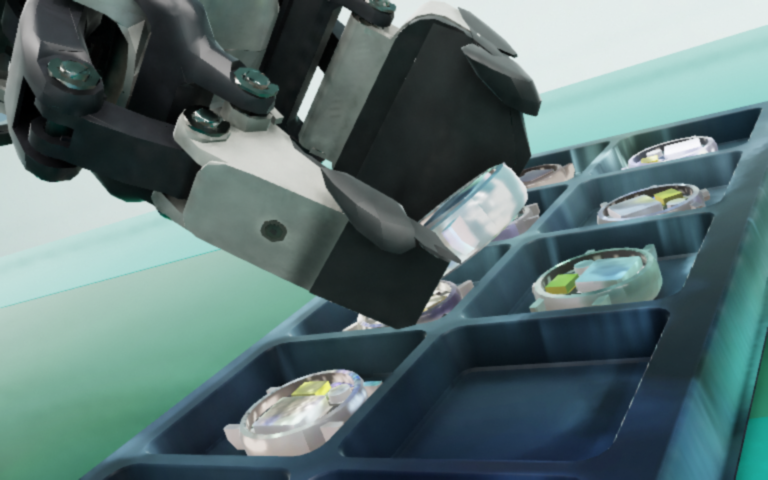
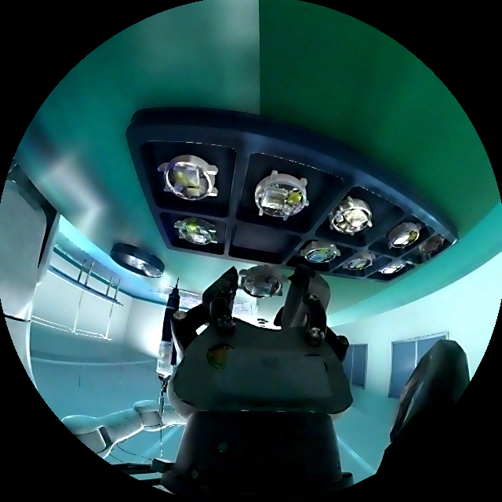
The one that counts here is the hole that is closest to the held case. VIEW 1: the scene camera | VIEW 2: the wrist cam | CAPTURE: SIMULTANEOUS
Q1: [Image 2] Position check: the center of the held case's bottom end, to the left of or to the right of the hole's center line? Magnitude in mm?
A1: 3 mm right
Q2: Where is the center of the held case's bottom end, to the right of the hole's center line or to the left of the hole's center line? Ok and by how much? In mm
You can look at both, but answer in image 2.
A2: 3 mm right
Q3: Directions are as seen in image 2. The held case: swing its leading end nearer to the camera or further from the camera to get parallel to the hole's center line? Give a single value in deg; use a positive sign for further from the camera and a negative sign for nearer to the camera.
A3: -21
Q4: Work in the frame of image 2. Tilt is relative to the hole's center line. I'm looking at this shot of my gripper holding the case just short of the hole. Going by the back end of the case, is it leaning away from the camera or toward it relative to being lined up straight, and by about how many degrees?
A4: Toward the camera, 21°
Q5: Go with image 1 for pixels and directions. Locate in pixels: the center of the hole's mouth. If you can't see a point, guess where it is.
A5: (507, 378)
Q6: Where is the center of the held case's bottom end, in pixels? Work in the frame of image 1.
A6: (466, 247)
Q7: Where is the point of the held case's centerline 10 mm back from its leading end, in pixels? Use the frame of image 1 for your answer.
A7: (438, 213)
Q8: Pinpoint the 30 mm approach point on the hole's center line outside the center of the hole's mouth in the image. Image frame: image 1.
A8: (468, 260)
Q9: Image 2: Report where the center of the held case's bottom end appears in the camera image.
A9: (262, 278)
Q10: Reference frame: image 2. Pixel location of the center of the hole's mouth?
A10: (261, 247)
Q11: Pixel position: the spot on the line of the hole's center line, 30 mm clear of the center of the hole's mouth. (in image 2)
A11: (259, 276)
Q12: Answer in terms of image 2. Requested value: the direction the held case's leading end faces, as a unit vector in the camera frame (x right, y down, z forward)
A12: [0.09, -0.64, 0.76]
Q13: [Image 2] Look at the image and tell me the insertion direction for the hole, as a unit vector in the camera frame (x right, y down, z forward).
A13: [0.09, -0.88, 0.47]
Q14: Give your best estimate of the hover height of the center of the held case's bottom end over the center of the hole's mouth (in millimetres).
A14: 32
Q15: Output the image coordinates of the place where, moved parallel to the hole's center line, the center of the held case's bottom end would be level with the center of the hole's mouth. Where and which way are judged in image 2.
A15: (264, 247)
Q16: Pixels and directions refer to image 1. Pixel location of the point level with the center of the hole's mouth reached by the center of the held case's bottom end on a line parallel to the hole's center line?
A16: (508, 372)
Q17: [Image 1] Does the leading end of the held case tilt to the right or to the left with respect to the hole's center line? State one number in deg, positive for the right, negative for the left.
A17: 20
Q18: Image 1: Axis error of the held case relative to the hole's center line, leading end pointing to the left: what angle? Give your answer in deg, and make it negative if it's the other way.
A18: -20
